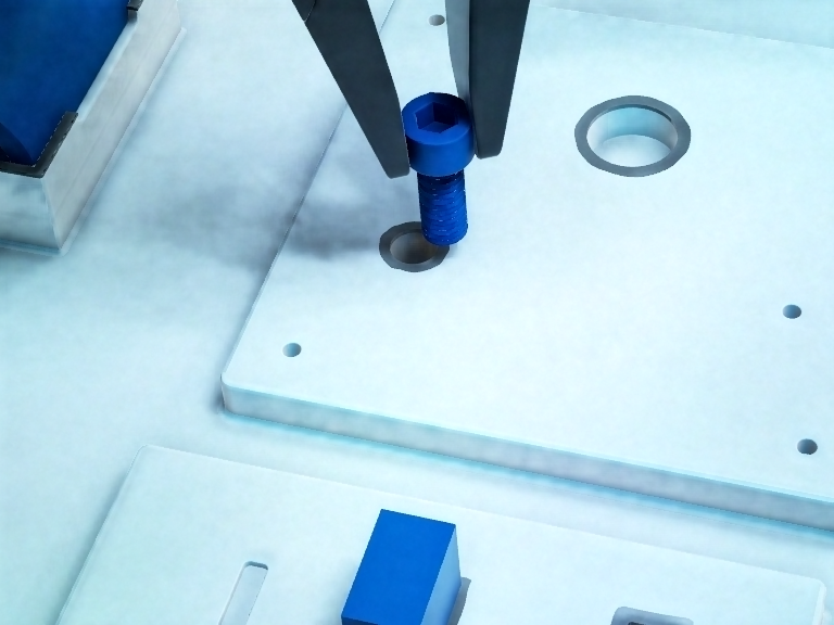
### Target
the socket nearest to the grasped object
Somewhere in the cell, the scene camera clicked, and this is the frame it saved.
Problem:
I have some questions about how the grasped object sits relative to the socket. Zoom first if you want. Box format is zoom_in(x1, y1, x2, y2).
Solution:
zoom_in(370, 90, 580, 300)
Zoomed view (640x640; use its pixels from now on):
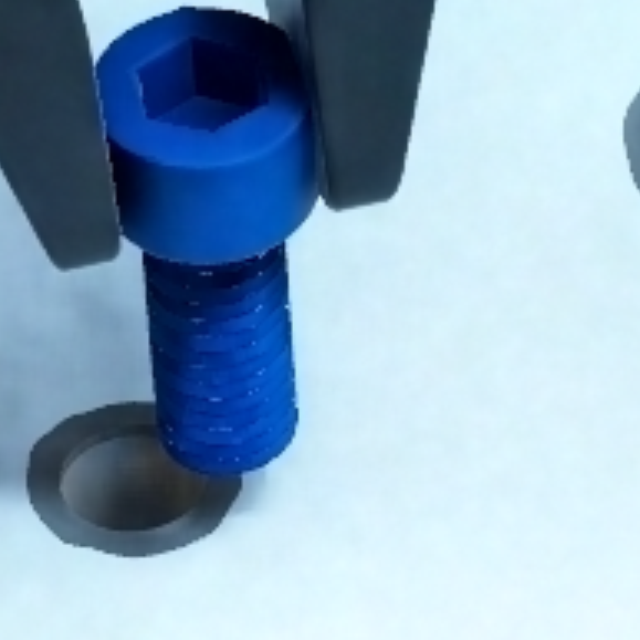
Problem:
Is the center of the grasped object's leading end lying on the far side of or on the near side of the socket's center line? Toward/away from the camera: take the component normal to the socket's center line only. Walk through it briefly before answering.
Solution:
Lower end at [228, 429], socket at [133, 477]
Gap along the axis ≈ 5.3 mm
Pushed straight in, it lands at [233, 492]
Its miss has a component of 22.4 px to the near side
Scale that way ≈ 12.15 px/mm
Offset = 22.4 / 12.15 = 1.8 mm
Answer: near side
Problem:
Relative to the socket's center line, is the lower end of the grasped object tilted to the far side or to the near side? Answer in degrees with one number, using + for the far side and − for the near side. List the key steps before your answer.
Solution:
If it were straight, the grasped object would be seen about 44° from end-on
It's seen about 42° from end-on
Its back end leans 44 - 42 = 2° to the near side, so its lower end points to the far side
Answer: 2
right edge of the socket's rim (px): [208, 471]
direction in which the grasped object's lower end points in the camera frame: [0.06, 0.64, 0.77]
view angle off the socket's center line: 44°
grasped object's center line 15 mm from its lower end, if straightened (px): [215, 246]
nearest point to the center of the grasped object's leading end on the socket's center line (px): [128, 415]
